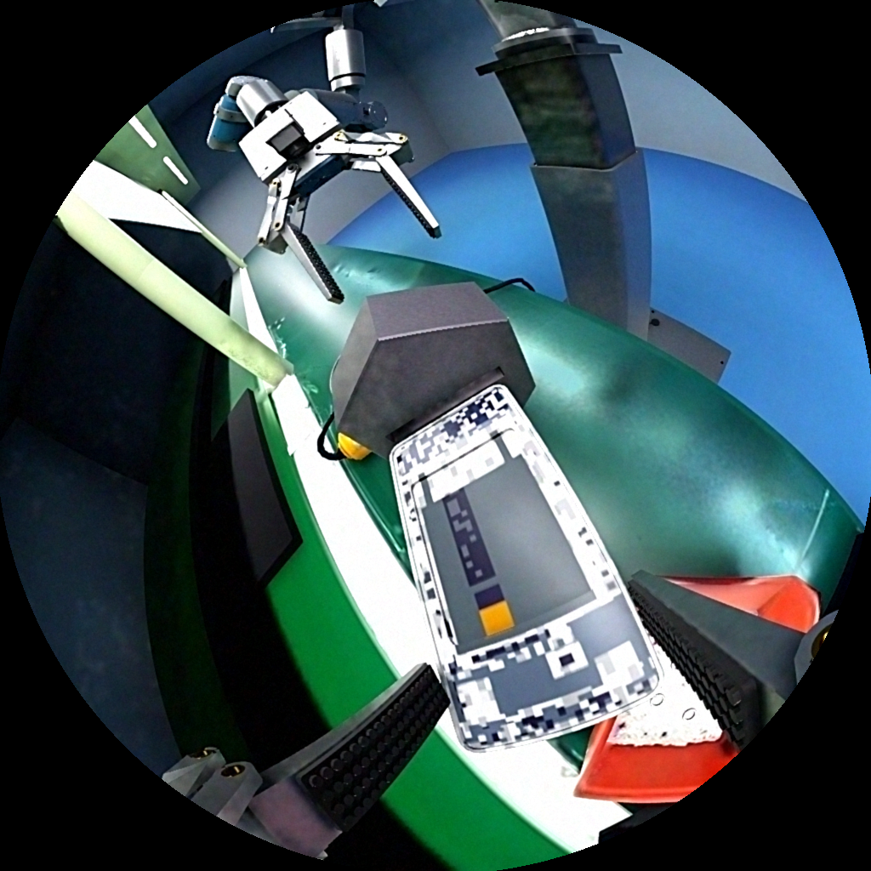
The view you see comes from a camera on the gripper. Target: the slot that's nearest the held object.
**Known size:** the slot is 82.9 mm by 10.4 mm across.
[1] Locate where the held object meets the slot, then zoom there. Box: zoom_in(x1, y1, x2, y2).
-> zoom_in(270, 341, 800, 871)
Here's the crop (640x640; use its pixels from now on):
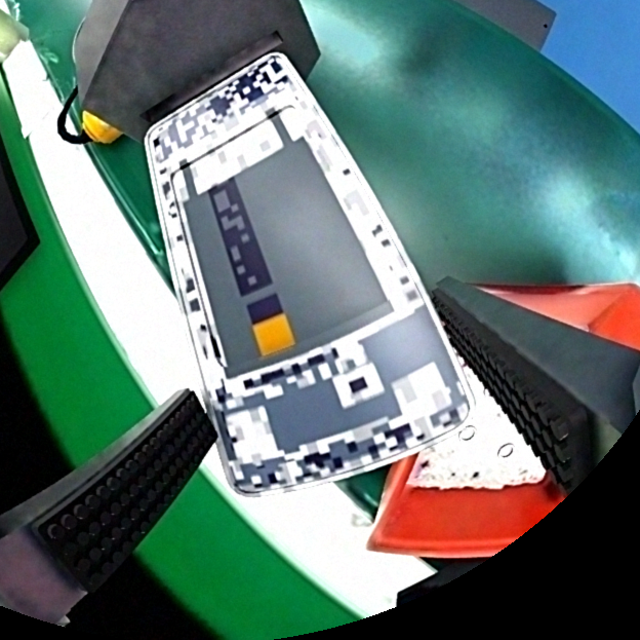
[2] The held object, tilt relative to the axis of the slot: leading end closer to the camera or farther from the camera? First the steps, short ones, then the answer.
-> If it were straight, the held object would be seen about 54° from end-on
It's seen about 44° from end-on
Its rear end leans 54 - 44 = 10° closer to the camera, so its leading end points farther from the camera
=> Farther
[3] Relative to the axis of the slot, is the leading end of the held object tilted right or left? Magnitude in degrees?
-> 0°
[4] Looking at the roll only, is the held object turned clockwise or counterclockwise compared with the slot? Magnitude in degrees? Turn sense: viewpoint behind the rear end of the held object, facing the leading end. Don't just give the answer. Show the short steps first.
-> Across its leading end, its midline runs from [151, 131] to [275, 55]
Matched to the slot, that would run from [152, 131] to [274, 54]
So it's rolled about 1° clockwise
=> 1° clockwise
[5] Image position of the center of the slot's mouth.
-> [209, 78]
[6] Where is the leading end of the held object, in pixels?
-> [211, 94]
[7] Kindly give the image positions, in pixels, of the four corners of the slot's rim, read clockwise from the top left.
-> [138, 115], [277, 29], [284, 41], [149, 123]
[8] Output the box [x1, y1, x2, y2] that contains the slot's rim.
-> [138, 29, 284, 123]
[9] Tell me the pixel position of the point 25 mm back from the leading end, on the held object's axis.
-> [226, 131]
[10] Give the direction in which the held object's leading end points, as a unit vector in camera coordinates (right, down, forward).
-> [-0.24, -0.69, 0.69]
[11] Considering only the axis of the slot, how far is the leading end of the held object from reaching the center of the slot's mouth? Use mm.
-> 9.6 mm
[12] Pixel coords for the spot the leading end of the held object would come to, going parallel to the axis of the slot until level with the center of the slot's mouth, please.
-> [205, 80]
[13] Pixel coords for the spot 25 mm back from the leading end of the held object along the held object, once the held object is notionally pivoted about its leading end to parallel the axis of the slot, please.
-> [228, 136]
